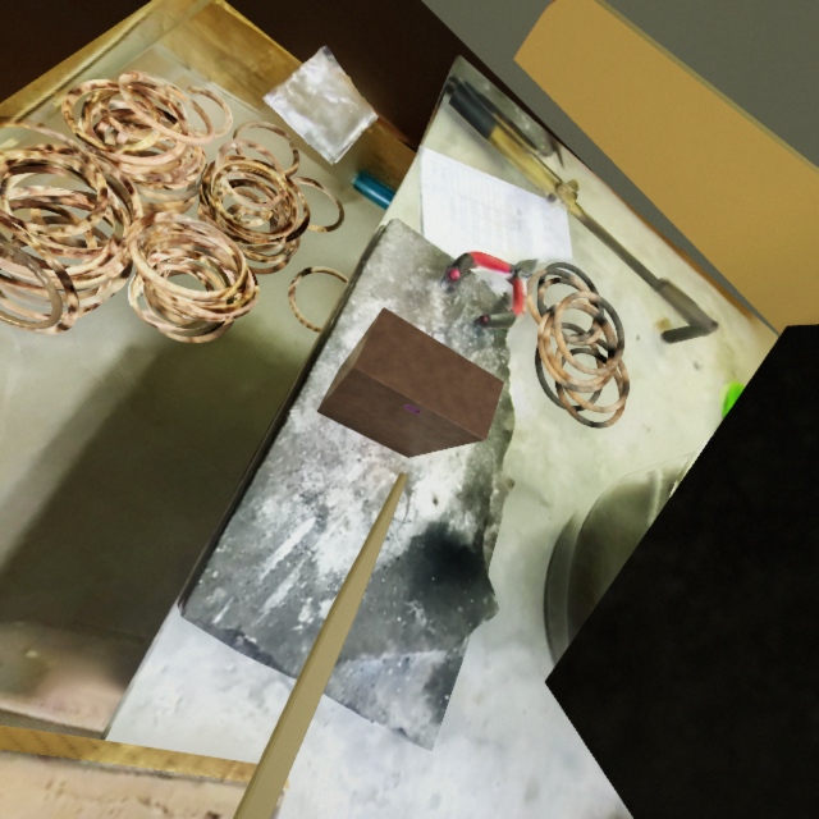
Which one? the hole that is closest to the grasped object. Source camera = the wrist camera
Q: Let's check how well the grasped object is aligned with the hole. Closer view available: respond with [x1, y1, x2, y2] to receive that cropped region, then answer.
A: [290, 350, 520, 580]
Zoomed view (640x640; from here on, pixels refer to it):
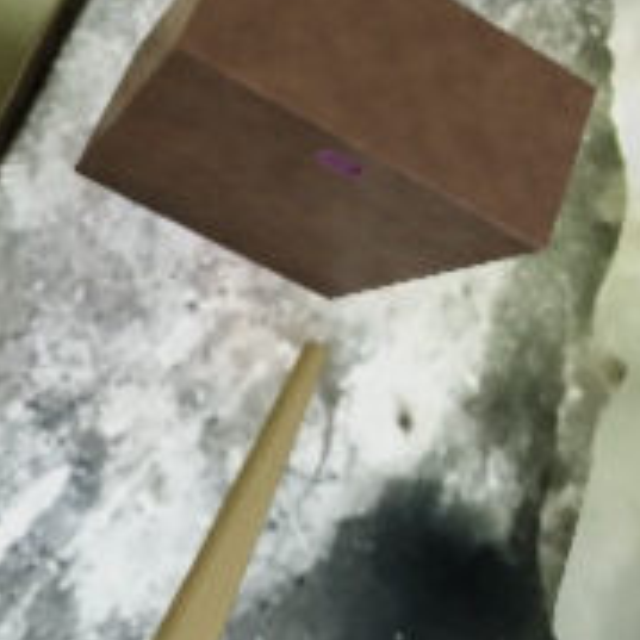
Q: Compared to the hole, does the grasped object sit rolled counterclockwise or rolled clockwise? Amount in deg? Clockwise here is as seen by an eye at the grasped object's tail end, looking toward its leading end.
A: Unclear from this view: somewhere between 23° clockwise and 22° counterclockwise. I'd look again from closer, or from another side.
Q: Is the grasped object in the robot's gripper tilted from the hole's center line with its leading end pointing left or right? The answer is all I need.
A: right
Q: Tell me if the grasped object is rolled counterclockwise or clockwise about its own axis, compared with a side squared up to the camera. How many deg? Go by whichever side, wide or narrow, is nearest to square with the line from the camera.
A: Unclear from this view: somewhere between 51° clockwise and 6° clockwise. A closer look or another angle would help.
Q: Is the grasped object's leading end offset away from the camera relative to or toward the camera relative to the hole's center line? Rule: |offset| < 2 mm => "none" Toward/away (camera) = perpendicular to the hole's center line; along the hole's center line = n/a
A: toward
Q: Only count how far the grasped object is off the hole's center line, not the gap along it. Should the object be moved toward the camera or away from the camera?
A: away from the camera
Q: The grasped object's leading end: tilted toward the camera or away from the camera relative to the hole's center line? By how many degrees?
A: away, 4°
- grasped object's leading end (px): [317, 345]
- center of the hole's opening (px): [341, 164]
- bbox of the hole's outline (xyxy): [316, 150, 366, 177]
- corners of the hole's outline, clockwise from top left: [316, 157], [328, 150], [366, 171], [352, 177]
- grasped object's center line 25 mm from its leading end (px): [222, 561]
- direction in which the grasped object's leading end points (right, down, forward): [0.39, -0.82, 0.42]
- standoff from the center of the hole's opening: 23.3 mm
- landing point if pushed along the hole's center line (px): [386, 169]
